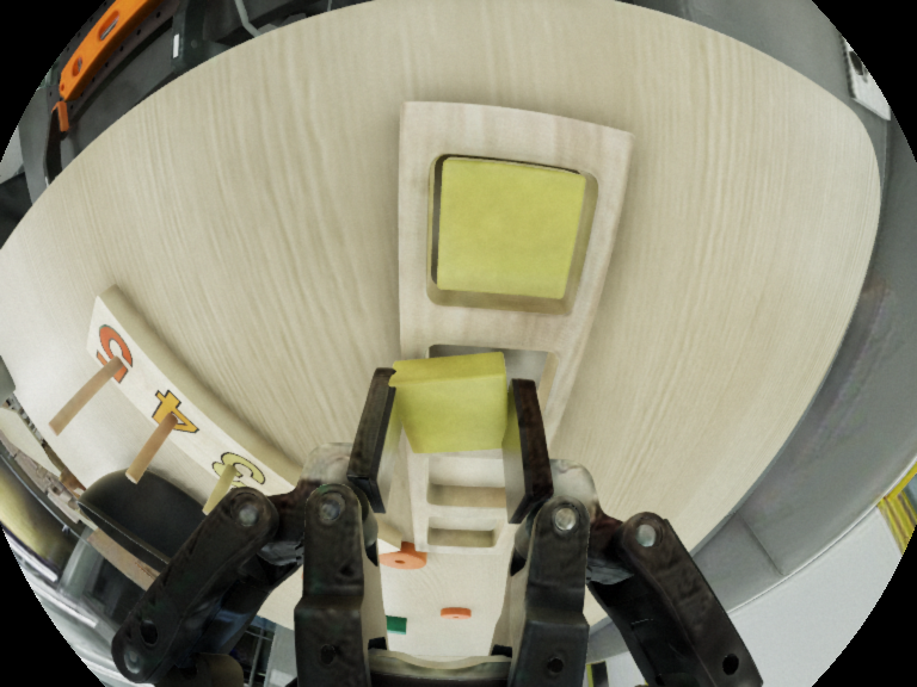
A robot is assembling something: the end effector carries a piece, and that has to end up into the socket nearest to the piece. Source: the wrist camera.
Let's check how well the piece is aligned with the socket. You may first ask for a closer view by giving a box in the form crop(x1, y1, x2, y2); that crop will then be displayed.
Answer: crop(260, 170, 580, 490)
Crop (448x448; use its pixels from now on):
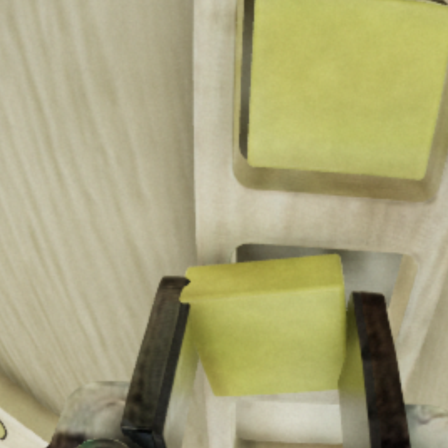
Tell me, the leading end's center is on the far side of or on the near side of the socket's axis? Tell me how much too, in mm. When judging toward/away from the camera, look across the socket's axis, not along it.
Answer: 2.8 mm to the near side
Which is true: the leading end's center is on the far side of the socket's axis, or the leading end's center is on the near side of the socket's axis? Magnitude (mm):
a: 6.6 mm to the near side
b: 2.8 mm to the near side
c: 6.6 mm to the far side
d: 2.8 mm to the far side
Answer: b
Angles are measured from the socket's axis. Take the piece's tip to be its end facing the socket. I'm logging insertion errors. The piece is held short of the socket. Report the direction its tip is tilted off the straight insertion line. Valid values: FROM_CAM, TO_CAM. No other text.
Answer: TO_CAM
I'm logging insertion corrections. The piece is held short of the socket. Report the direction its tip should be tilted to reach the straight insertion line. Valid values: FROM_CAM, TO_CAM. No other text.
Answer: FROM_CAM
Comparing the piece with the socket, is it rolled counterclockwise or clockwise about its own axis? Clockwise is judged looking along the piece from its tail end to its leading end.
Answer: Counterclockwise
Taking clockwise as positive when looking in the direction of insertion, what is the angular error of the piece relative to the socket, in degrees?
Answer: -11.5°
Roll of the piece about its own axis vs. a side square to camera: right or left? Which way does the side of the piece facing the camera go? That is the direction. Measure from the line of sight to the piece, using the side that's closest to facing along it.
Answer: Left
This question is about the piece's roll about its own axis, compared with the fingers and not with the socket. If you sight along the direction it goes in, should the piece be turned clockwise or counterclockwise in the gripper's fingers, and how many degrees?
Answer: Clockwise, 11.5 degrees
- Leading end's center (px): [272, 314]
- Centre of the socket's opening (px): [318, 319]
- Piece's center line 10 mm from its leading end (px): [270, 348]
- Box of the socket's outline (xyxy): [229, 242, 422, 377]
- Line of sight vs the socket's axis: 42.8°
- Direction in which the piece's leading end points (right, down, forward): [0.02, -0.59, 0.81]
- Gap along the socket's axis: 1.0 mm
